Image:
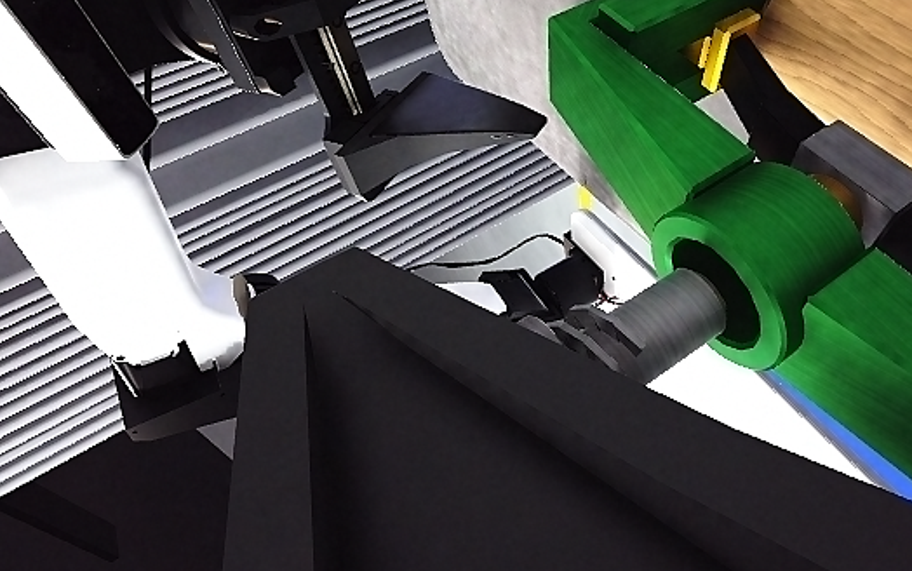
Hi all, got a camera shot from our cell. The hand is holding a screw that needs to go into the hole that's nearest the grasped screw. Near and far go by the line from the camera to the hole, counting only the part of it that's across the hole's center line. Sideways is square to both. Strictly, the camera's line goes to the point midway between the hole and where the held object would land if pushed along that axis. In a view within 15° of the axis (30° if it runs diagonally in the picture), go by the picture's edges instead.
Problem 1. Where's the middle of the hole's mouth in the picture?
(709, 293)
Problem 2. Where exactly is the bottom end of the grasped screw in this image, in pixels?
(705, 295)
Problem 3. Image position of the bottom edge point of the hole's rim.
(748, 345)
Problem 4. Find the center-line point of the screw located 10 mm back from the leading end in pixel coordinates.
(656, 328)
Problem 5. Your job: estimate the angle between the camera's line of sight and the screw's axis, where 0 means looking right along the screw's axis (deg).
63
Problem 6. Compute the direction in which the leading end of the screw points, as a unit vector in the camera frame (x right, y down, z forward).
[0.83, -0.45, 0.32]
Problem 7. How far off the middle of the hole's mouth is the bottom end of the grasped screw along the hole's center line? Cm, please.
0.25 cm
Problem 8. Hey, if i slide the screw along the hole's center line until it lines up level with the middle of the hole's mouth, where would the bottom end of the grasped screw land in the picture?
(716, 288)
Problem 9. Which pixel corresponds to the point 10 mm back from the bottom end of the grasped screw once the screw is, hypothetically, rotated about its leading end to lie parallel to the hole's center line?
(657, 328)
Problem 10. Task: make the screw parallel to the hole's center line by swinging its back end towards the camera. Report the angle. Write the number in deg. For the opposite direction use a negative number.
1
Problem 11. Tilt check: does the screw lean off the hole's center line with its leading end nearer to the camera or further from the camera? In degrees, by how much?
1° nearer
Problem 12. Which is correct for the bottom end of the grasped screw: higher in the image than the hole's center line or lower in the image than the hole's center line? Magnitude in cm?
0.01 cm higher
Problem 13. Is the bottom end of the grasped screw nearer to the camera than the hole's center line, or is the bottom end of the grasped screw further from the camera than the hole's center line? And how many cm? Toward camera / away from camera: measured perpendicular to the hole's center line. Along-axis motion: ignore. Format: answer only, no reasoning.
0.29 cm nearer
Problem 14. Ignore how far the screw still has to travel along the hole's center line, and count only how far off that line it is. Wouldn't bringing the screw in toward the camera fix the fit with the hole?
No
